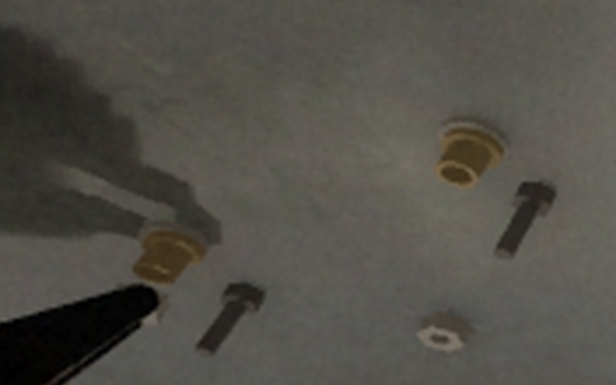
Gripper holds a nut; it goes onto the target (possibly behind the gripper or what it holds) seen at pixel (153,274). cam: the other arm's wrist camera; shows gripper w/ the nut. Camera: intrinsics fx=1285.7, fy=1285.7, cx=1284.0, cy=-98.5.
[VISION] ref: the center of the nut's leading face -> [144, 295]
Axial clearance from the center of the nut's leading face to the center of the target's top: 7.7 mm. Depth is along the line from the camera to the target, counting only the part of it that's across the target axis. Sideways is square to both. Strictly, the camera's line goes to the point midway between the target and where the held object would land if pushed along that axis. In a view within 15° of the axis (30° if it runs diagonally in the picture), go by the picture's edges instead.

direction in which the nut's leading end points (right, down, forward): [0.03, -0.69, 0.73]
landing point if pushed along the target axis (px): [165, 269]

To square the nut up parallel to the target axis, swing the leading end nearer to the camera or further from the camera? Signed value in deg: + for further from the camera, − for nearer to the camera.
4

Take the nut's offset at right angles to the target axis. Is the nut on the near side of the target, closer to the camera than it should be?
Yes

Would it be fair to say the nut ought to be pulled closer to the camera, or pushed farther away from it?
pushed

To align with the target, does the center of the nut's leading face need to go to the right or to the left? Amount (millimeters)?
1.4 mm left

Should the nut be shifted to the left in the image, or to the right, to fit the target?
It should be shifted to the left.

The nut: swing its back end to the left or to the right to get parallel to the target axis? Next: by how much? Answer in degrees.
2 degrees left
